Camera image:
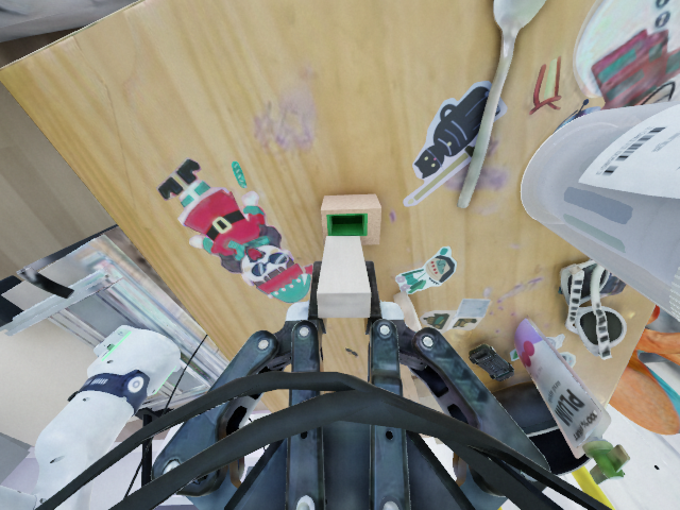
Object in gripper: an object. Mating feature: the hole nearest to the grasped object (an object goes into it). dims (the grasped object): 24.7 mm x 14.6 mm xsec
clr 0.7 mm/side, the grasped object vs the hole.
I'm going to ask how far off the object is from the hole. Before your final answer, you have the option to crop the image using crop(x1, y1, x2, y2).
crop(250, 180, 440, 370)
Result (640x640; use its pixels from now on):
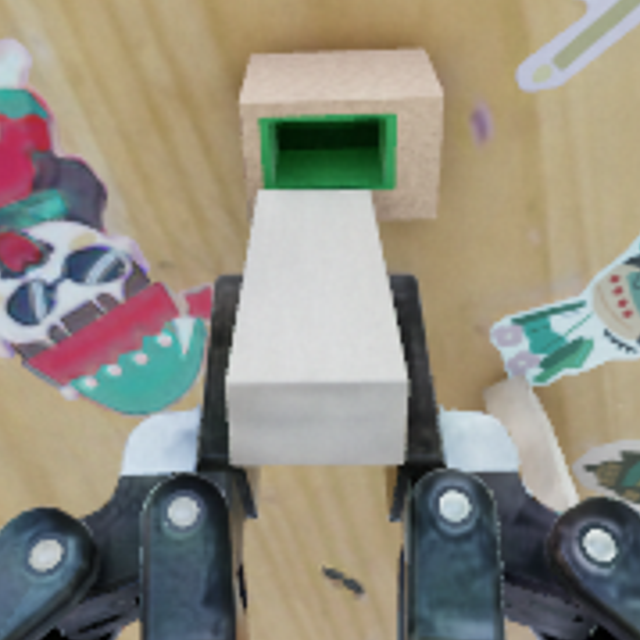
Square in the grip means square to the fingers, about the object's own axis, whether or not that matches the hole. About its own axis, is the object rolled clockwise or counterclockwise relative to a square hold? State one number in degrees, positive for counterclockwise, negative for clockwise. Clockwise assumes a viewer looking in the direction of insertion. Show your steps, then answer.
Across its leading end, its midline runs from [258, 220] to [369, 219]
Square in the fingers, that would run from [258, 221] to [369, 218]
So it's rolled about 1° clockwise
Final answer: -1
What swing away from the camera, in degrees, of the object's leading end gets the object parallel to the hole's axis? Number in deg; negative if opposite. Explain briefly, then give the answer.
Leading end at [313, 220]
50 mm back along its center line: [316, 332]
If it were straight, that would be at [312, 357]
The difference has a component of 23.9 px towards the camera
At about 4.82 px/mm, that's 23.9 / 4.82 = 5.0 mm
Its tail end leans asin(5.0 / 50) = 6° that way, so its leading end points away from the camera
Final answer: -6
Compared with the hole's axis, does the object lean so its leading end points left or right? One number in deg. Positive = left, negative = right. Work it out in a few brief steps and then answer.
Leading end at [313, 220]
50 mm back along its center line: [316, 332]
If it were straight, that would be at [312, 357]
The difference has a component of 4.5 px right
At about 5.96 px/mm, that's 4.5 / 5.96 = 0.8 mm
Its tail end leans asin(0.8 / 50) = 1° that way, so its leading end points left
Final answer: 1
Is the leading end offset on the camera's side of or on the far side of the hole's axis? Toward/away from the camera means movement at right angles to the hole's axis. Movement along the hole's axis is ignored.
far side
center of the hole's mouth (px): [328, 154]
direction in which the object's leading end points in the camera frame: [0.00, -0.41, 0.91]
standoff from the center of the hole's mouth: 7.7 mm
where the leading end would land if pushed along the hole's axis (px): [314, 204]
